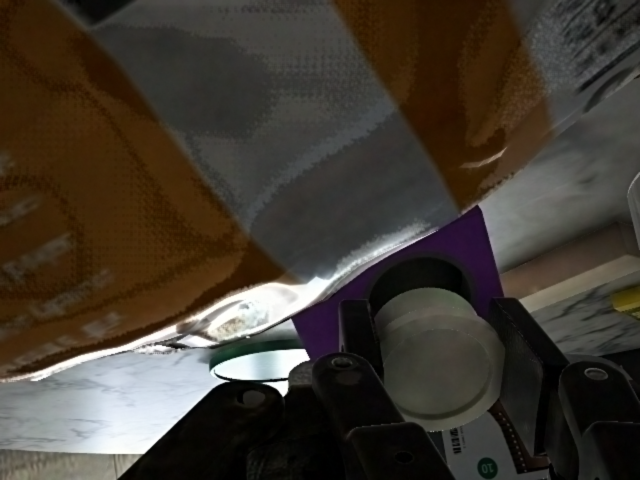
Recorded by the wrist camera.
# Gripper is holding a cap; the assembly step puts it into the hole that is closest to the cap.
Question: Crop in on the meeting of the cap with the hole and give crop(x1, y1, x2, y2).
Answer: crop(260, 160, 540, 440)
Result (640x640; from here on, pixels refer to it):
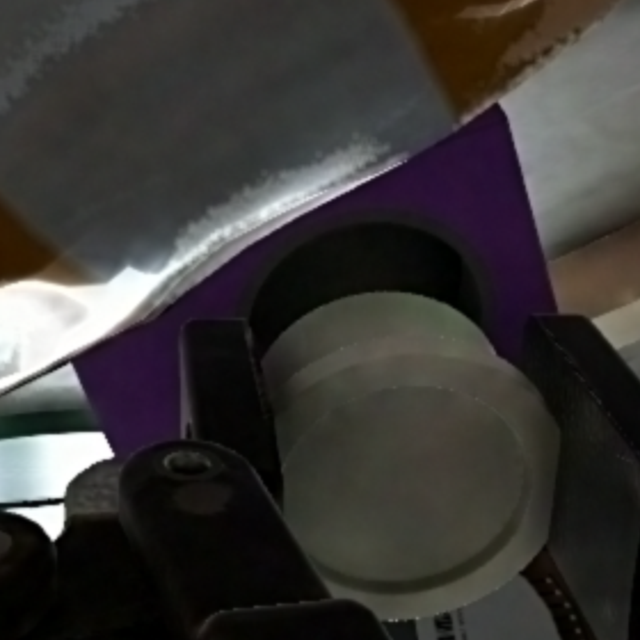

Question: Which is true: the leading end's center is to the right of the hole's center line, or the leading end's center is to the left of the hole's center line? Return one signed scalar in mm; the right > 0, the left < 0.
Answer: -1.8

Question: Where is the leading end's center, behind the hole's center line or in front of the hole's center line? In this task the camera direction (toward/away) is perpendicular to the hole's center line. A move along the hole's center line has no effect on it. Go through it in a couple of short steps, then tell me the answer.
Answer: Leading end at (375, 401), hole at (365, 324)
Gap along the axis ≈ 22.4 mm
Pushed straight in, it lands at (340, 295)
Its miss has a component of 34.6 px toward the viewer
Scale that way ≈ 6.57 px/mm
Offset = 34.6 / 6.57 = 5.3 mm
Answer: in front

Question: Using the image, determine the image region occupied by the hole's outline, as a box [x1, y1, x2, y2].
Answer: [248, 222, 481, 419]

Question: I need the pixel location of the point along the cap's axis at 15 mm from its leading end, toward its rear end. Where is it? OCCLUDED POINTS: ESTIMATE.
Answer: (400, 483)

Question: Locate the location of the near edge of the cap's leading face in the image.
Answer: (340, 297)

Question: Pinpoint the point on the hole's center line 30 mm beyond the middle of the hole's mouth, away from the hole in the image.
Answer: (416, 473)

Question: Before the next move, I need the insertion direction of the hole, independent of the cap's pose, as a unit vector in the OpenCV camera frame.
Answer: [-0.05, -0.46, 0.88]

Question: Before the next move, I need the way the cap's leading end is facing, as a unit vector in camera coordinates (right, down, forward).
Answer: [-0.03, -0.44, 0.90]

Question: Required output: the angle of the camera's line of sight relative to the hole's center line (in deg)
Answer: 35°
